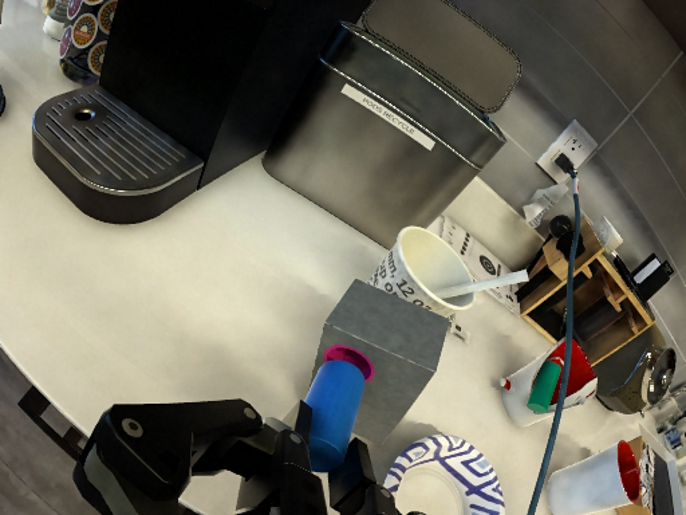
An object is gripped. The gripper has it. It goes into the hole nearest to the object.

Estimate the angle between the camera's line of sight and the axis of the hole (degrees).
53

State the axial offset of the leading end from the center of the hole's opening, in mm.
11.4

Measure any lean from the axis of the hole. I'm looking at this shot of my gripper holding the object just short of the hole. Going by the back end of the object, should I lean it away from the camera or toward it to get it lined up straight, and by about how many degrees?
Away from the camera, 14°

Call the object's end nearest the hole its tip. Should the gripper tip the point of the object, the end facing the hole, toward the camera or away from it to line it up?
Toward the camera

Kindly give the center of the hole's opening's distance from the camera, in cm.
21.5 cm

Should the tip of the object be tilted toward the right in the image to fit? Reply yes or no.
yes

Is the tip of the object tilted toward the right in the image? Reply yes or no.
no

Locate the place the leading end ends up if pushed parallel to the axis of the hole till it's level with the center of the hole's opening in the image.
[348, 365]

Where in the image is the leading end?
[341, 378]

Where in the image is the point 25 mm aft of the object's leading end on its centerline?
[331, 406]

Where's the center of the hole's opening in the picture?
[348, 365]

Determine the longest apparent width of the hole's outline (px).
48

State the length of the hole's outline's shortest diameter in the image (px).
29

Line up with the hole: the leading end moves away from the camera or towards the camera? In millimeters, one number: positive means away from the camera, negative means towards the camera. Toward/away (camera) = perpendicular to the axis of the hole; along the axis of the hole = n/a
-0.4

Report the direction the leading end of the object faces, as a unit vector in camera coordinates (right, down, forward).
[0.21, -0.32, 0.92]
